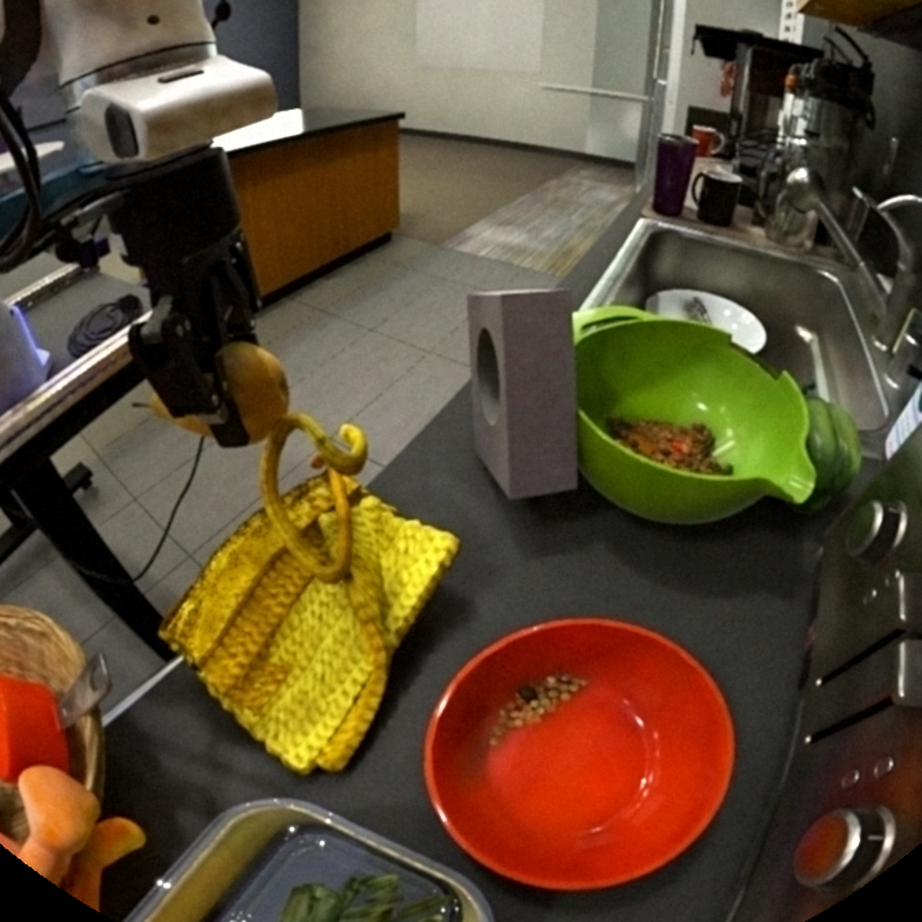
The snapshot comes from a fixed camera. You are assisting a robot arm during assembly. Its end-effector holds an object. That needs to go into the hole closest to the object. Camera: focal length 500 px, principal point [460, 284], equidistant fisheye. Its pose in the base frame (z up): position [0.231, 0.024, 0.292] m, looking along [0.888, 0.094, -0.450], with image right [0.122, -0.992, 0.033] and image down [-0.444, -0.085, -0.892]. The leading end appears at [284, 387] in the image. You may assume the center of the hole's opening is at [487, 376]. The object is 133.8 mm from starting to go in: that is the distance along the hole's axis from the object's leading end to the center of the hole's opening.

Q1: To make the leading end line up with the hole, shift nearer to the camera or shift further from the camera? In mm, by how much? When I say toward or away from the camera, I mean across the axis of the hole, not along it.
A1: Can't tell exactly from this view: probably between 12 mm nearer and 6 mm further. I'd look again from closer, or from another side.

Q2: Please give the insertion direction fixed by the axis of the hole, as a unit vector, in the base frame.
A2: [0.30, -0.95, 0.00]

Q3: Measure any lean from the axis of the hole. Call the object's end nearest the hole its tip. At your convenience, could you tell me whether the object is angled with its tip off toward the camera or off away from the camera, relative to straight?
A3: Toward

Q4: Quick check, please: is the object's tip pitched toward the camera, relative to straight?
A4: Yes

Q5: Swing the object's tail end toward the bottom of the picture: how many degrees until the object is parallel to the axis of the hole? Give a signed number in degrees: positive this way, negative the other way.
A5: -6

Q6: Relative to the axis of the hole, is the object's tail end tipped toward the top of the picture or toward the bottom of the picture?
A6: Down

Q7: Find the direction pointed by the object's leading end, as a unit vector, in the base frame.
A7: [0.28, -0.95, 0.14]
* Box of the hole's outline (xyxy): [476, 327, 499, 425]
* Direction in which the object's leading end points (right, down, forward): [0.98, -0.17, 0.09]
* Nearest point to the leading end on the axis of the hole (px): [285, 389]
